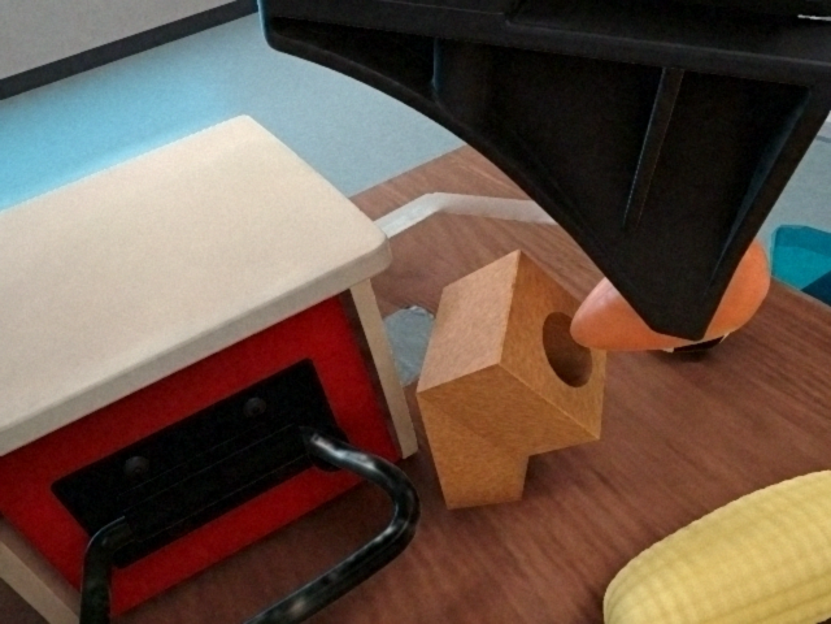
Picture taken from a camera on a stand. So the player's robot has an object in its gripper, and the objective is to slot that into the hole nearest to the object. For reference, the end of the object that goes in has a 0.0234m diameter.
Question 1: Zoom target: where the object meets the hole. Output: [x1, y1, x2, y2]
[380, 150, 790, 560]
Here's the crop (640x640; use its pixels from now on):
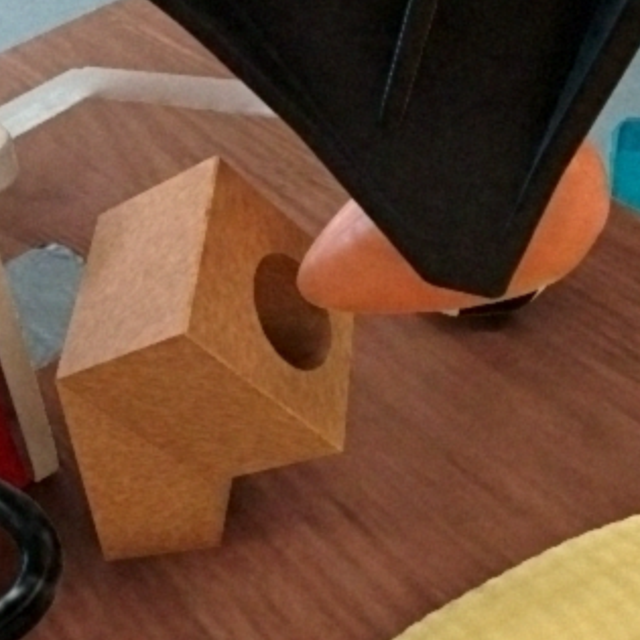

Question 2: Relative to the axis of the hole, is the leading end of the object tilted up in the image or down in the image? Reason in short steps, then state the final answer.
Leading end at (303, 289)
50 mm back along its center line: (545, 181)
If it were straight, that would be at (557, 196)
The difference has a component of 18.3 px up in the image
At about 6.28 px/mm, that's 18.3 / 6.28 = 2.9 mm
Its back end leans asin(2.9 / 50) = 3° that way, so its leading end points down in the image
=> Down

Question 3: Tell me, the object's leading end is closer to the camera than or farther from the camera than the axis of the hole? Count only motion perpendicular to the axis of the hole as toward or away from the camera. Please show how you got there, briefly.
Leading end at (303, 289), hole at (293, 310)
Gap along the axis ≈ 5.4 mm
Pushed straight in, it lands at (281, 297)
Its miss has a component of 6.5 px closer to the camera
Scale that way ≈ 2.82 px/mm
Offset = 6.5 / 2.82 = 2.3 mm
=> Closer

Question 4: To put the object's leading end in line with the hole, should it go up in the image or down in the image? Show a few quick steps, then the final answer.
Leading end at (303, 289), hole at (293, 310)
Gap along the axis ≈ 5.4 mm
Pushed straight in, it lands at (281, 297)
Its miss has a component of 16.2 px up in the image
Scale that way ≈ 5.1 px/mm
Offset = 16.2 / 5.1 = 3.2 mm
=> Down

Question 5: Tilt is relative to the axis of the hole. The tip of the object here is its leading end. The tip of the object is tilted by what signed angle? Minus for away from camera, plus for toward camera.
-2°

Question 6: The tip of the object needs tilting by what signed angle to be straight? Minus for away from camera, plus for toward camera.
+2°

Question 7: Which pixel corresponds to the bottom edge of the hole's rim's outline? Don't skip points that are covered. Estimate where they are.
(316, 369)

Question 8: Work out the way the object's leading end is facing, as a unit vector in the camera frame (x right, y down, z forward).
[-0.60, 0.37, 0.71]

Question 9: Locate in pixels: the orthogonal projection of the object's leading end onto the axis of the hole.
(315, 302)
